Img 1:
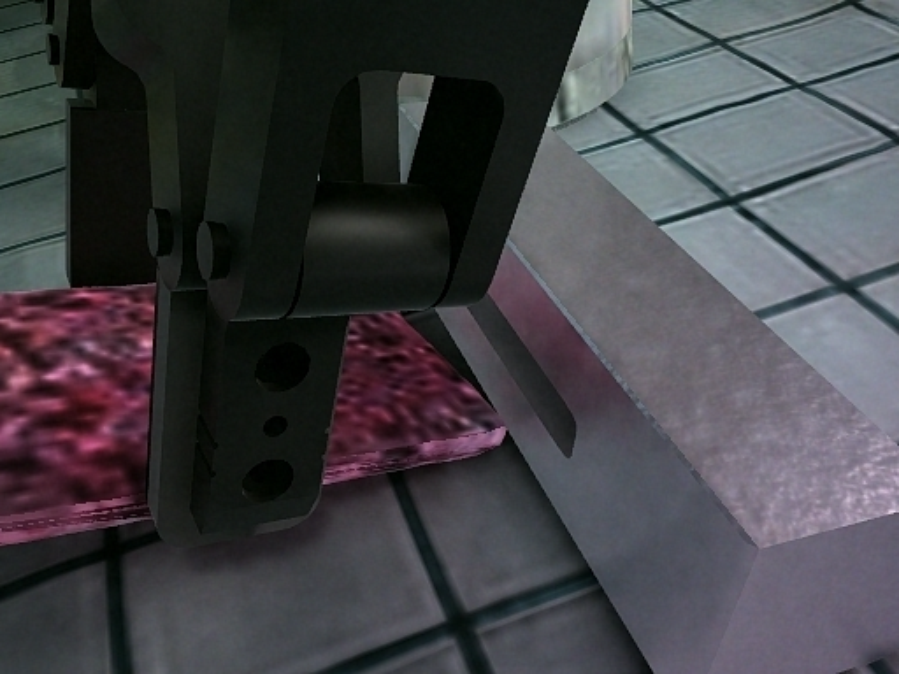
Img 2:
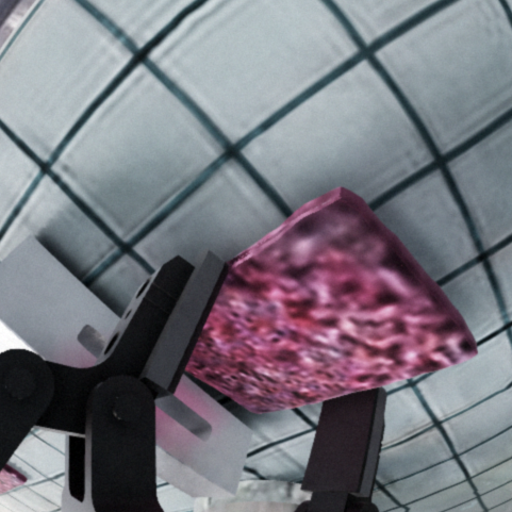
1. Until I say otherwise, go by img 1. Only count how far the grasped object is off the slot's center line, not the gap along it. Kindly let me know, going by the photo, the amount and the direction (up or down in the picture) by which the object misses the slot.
Down, 3.2 mm
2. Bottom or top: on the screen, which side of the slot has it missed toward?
bottom
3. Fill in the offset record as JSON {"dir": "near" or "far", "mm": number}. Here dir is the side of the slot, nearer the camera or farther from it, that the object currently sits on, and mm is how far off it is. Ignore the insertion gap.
{"dir": "far", "mm": 21.2}
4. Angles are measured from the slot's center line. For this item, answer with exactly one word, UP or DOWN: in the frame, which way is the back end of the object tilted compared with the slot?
UP
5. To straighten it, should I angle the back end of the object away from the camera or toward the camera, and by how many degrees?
Away from the camera, 11 degrees
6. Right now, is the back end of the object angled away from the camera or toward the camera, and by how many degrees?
Toward the camera, 11 degrees
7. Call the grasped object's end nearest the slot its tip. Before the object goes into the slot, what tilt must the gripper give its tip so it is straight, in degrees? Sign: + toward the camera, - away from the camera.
+11°
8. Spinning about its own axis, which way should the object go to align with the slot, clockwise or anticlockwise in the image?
It should go clockwise.
